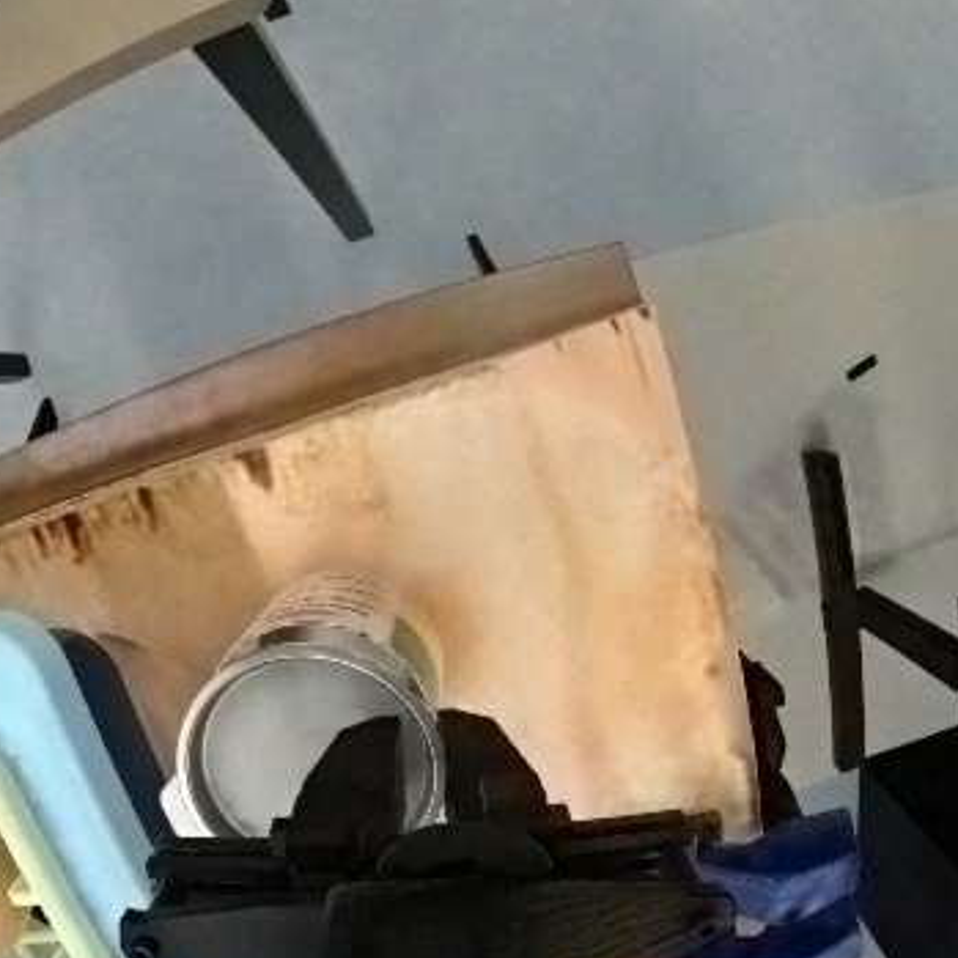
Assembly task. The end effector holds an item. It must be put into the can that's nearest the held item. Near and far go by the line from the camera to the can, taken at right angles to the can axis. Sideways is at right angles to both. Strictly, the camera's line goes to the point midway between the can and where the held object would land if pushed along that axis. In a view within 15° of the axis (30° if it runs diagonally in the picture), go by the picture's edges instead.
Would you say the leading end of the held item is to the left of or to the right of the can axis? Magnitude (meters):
right, 0.0018 m
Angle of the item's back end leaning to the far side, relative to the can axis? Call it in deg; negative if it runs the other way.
-5.9
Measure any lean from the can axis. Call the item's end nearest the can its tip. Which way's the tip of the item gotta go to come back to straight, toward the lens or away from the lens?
Toward
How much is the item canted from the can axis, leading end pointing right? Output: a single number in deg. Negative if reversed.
-1.1
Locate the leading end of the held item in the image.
(313,761)
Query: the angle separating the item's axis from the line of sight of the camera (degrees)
23.8°
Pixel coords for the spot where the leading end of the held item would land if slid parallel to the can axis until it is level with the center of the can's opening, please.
(321,739)
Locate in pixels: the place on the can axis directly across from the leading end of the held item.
(307,755)
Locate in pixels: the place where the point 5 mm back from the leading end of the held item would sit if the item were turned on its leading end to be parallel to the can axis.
(309,771)
